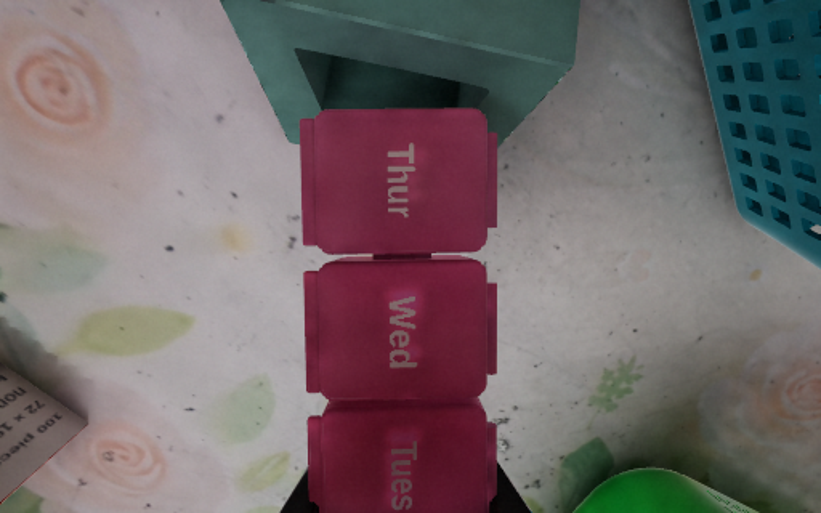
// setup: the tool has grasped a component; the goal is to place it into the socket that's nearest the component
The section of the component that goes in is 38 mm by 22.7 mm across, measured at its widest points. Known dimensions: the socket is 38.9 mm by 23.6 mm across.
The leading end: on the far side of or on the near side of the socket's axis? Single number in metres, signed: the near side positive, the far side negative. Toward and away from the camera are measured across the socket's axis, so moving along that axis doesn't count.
0.0019

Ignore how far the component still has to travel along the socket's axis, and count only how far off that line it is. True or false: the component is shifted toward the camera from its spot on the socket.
True

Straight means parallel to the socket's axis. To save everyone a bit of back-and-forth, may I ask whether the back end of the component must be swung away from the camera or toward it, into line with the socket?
Toward

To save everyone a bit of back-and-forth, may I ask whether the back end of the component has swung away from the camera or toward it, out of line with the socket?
Away

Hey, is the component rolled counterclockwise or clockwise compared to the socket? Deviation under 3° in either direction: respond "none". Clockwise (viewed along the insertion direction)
Counterclockwise

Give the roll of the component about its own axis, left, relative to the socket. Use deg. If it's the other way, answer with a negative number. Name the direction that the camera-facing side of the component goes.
5

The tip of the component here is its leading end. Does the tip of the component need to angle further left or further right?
Further right
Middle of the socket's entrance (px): (390,99)
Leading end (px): (400,125)
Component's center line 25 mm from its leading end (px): (402,240)
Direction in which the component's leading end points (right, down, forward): [-0.01, -1.00, -0.05]
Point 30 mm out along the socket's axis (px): (370,229)
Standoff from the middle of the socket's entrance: 0.0064 m
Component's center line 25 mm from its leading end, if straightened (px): (384,237)
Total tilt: 13°
